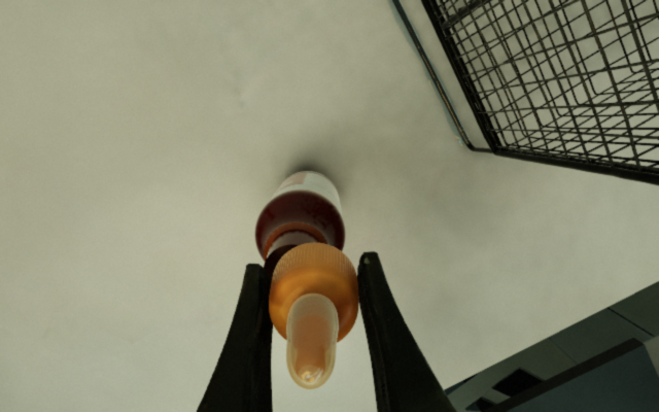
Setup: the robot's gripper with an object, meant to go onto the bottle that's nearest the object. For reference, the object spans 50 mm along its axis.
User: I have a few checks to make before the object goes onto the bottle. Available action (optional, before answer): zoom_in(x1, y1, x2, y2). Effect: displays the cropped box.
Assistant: zoom_in(230, 190, 420, 380)
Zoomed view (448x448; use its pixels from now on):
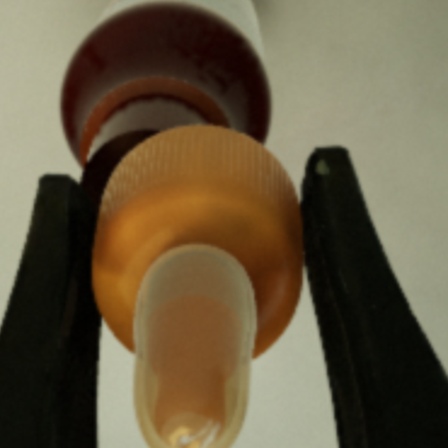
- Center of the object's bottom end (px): (200, 217)
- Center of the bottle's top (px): (149, 196)
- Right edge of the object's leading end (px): (298, 229)
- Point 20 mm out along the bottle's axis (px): (136, 253)
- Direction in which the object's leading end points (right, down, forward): [-0.02, -0.23, 0.97]
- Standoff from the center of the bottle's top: 6.9 mm
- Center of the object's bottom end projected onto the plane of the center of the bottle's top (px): (201, 199)
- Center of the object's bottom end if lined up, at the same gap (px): (145, 214)

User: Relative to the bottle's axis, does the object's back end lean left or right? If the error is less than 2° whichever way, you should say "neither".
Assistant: neither

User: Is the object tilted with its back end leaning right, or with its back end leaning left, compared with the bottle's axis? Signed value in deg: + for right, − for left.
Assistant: 0

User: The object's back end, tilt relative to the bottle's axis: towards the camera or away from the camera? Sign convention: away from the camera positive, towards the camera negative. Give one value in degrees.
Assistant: 1
